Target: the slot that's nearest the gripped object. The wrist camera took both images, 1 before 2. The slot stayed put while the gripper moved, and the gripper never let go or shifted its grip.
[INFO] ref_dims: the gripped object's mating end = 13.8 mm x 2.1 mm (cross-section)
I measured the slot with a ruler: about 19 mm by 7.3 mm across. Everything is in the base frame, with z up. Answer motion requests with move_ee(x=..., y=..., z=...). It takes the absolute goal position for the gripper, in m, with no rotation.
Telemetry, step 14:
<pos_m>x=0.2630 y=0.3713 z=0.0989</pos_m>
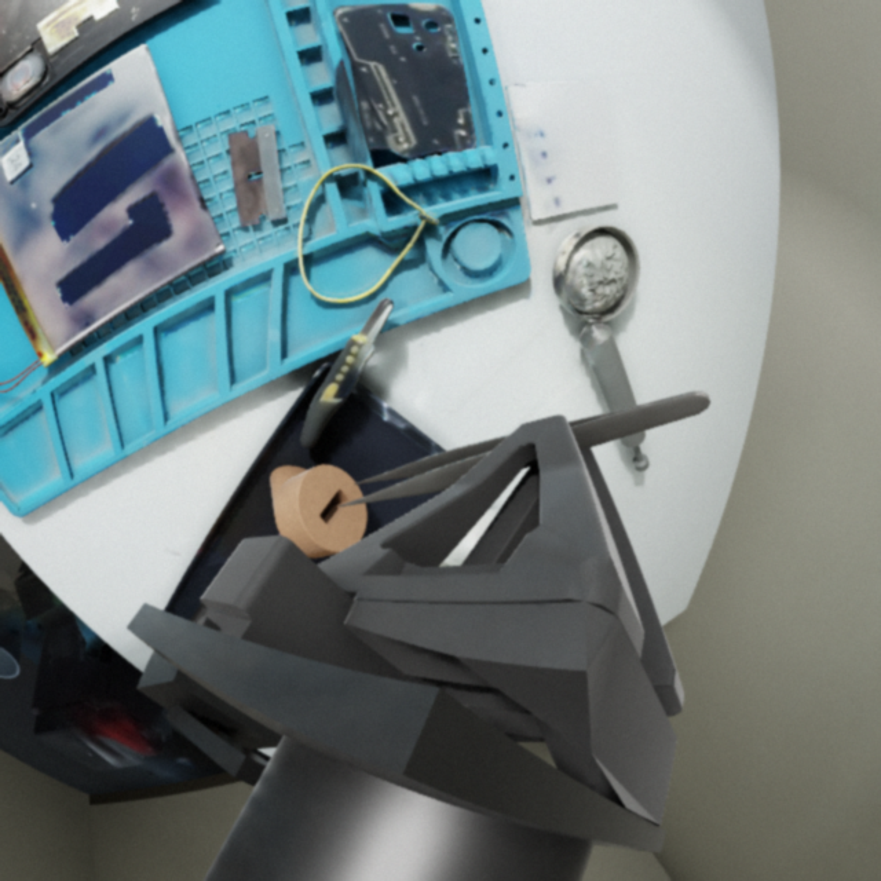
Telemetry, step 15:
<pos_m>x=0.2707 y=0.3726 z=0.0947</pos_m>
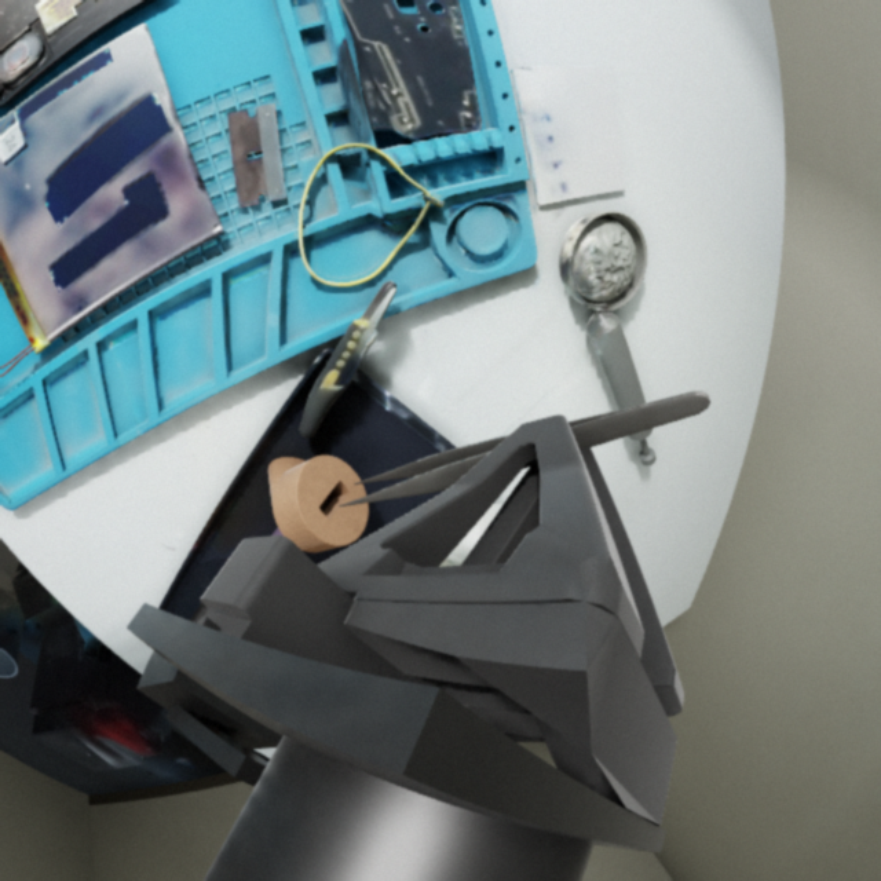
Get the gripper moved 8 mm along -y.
move_ee(x=0.2707, y=0.3646, z=0.0947)

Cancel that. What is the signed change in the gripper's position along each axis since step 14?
x=0.0077 y=0.0013 z=-0.0042

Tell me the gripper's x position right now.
0.2707
